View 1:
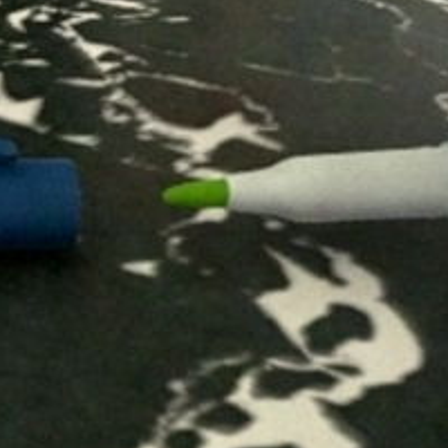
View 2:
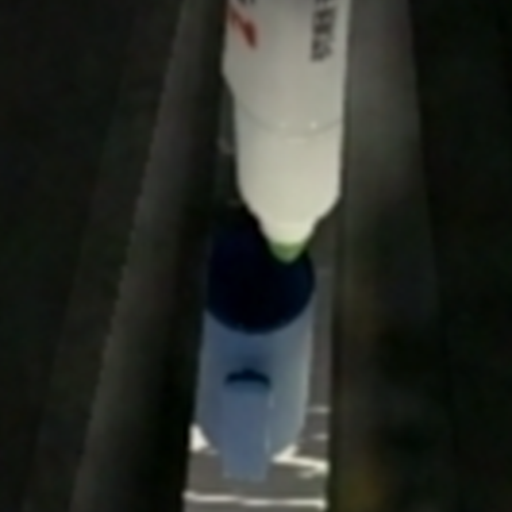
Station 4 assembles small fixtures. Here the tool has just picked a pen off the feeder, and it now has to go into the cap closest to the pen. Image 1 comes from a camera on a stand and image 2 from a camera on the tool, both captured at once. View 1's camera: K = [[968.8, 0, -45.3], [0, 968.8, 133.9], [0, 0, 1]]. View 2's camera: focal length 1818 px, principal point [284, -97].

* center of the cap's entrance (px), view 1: [70, 202]
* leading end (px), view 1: [163, 196]
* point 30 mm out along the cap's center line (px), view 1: [303, 196]
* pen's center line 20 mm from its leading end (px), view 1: [320, 187]
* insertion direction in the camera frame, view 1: [-0.99, 0.02, -0.10]
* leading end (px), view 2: [285, 253]
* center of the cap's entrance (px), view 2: [255, 277]
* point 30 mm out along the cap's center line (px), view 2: [261, 135]
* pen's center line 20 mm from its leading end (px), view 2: [291, 160]
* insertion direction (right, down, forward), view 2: [-0.03, 0.54, 0.84]
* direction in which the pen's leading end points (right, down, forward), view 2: [-0.02, 0.51, 0.86]
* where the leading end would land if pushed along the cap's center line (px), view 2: [282, 298]
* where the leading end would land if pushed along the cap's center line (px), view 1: [75, 198]

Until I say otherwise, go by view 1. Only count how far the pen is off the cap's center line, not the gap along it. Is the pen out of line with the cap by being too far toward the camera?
Yes

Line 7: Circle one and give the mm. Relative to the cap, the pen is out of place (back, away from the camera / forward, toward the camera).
Forward, toward the camera, 3 mm

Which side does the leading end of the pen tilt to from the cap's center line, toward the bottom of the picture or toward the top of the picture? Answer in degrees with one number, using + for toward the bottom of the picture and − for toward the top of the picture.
2

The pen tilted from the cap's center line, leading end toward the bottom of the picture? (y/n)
yes
